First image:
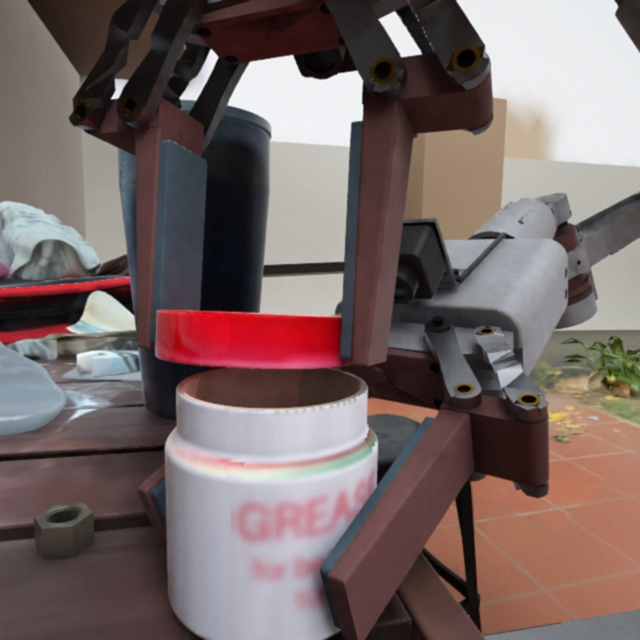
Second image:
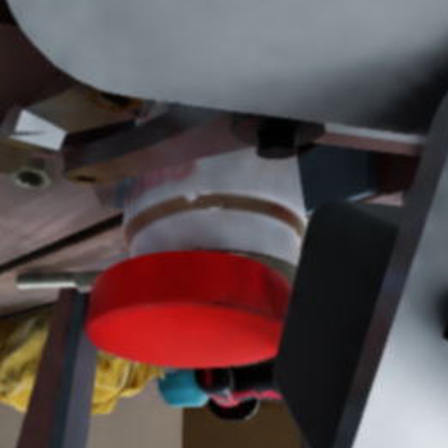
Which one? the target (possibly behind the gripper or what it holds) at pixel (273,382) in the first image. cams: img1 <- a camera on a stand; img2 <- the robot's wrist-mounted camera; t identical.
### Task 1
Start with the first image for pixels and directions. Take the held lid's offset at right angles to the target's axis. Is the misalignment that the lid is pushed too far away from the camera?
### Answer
Yes

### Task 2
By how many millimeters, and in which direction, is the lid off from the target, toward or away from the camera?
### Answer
7.5 mm away from the camera

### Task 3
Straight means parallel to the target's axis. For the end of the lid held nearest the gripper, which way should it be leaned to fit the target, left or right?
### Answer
left

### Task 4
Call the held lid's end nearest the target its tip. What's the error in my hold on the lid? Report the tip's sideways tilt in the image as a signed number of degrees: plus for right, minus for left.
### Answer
-2°

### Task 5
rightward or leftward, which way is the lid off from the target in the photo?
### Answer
leftward

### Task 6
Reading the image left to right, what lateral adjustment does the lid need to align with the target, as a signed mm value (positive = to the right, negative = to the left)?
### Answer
+4.2 mm

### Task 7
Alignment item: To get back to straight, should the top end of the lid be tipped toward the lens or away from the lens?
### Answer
The top end should be tipped 6° toward the lens.

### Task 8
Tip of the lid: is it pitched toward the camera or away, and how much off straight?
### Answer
Toward, 6°

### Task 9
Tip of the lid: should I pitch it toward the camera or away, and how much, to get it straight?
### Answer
Away, 6°
